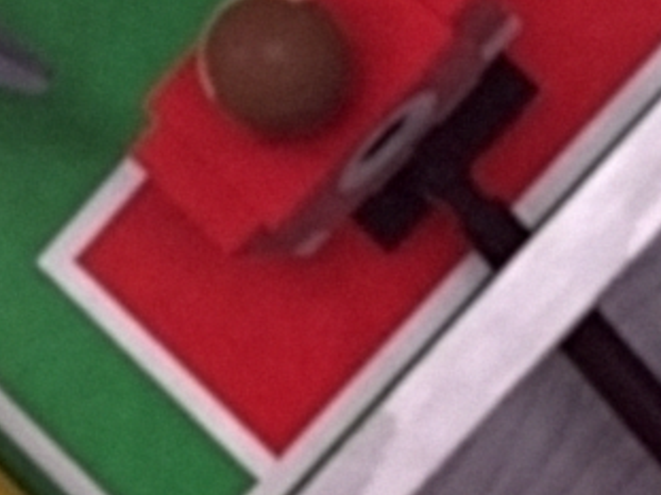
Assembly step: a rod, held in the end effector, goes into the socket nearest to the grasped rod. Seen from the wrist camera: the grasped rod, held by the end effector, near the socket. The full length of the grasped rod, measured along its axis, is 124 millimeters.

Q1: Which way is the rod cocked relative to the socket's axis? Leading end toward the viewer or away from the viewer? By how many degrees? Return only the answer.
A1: 5° away

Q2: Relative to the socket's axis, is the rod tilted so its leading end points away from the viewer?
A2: Yes

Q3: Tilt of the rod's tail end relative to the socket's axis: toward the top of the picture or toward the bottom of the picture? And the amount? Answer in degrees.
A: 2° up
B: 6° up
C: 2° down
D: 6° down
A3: D

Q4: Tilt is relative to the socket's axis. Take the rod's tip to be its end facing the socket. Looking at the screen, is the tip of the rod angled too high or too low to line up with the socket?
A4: Too high

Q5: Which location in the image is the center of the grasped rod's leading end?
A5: [422, 148]

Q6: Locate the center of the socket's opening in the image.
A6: [387, 141]

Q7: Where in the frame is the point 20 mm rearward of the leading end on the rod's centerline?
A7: [563, 312]

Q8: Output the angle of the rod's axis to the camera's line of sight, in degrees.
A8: 74

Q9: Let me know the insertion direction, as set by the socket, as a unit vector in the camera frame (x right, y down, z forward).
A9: [-0.73, -0.68, 0.05]

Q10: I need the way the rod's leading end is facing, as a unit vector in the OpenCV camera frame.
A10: [-0.65, -0.75, 0.13]

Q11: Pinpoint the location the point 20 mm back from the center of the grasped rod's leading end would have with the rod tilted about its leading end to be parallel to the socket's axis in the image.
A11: [581, 297]

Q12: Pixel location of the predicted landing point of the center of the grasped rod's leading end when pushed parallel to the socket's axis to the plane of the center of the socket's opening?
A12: [404, 131]
